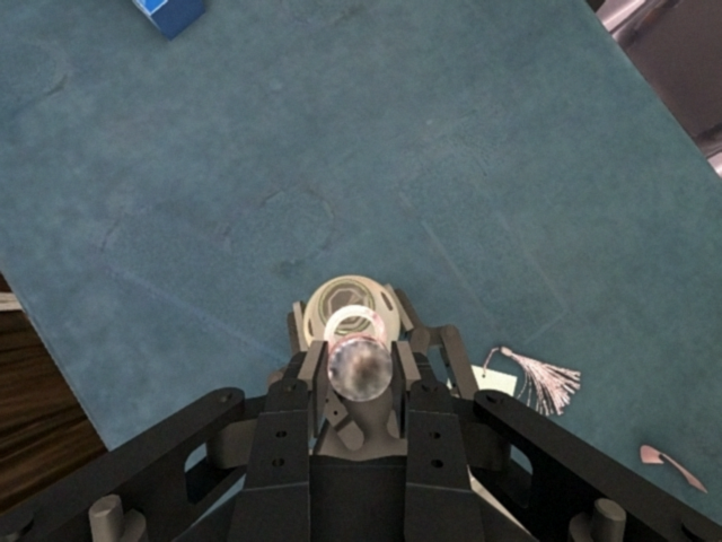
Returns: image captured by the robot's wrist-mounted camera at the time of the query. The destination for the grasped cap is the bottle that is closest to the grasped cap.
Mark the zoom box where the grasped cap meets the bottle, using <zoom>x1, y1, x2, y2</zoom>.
<zoom>280, 300, 440, 460</zoom>
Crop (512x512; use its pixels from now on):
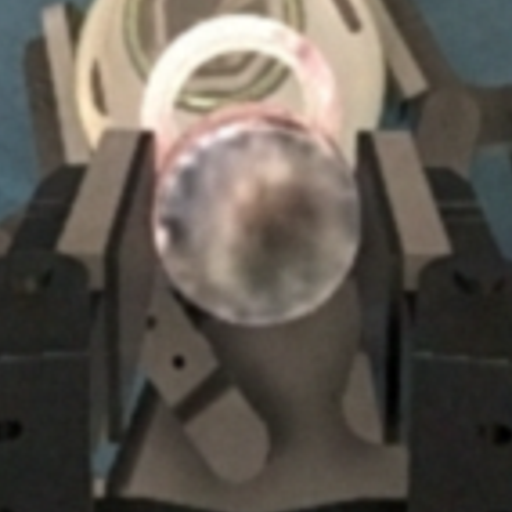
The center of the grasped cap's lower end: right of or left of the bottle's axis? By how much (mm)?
Right, 2 mm
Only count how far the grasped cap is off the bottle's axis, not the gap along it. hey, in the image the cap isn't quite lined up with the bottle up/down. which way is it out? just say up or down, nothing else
down
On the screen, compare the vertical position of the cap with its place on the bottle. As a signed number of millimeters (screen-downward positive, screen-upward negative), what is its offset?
+10 mm
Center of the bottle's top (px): [243, 123]
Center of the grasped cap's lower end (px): [254, 204]
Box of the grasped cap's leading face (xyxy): [152, 102, 356, 307]
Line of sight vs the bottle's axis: 7°
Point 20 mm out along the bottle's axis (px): [241, 141]
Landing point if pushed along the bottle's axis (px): [254, 191]
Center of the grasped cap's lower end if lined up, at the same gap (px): [242, 132]
